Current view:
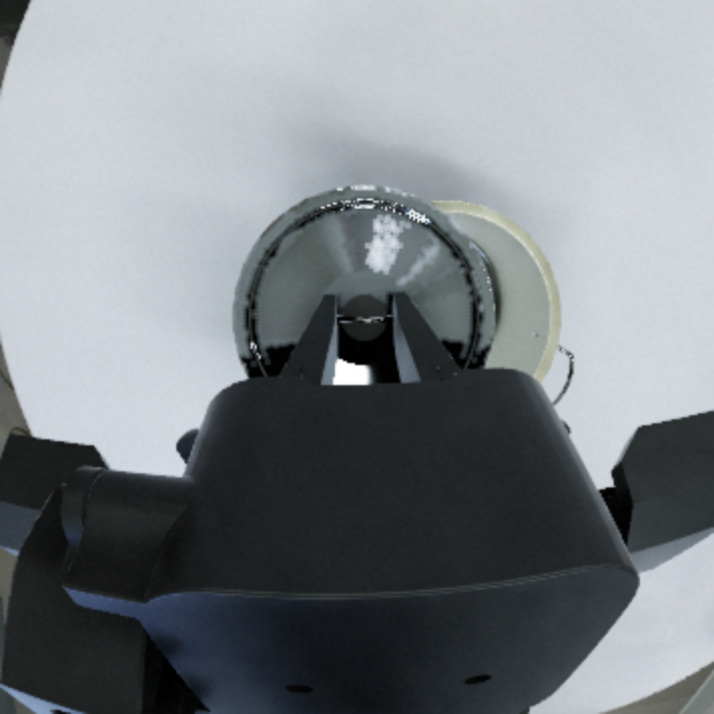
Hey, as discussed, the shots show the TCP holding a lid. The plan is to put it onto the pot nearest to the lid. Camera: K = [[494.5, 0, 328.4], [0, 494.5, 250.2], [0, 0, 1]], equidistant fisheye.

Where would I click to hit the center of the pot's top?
(449, 325)
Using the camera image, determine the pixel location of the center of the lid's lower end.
(364, 317)
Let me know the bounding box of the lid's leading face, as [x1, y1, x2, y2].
[233, 186, 493, 445]
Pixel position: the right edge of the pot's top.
(562, 321)
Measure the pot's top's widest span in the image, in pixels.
245 px
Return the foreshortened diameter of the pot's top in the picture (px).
233 px
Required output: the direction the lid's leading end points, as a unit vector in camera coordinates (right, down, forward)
[0.05, 0.09, 0.99]
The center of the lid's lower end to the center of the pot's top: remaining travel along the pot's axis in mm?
Hard to tell at this size: about 0 to 13 mm. A closer look would settle it.
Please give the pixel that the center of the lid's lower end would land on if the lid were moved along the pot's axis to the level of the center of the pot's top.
(363, 315)
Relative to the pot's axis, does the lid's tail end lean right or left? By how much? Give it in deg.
Left, 2 deg
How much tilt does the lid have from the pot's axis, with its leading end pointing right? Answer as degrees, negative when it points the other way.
2
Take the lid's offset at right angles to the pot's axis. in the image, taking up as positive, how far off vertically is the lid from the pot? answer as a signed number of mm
+4 mm
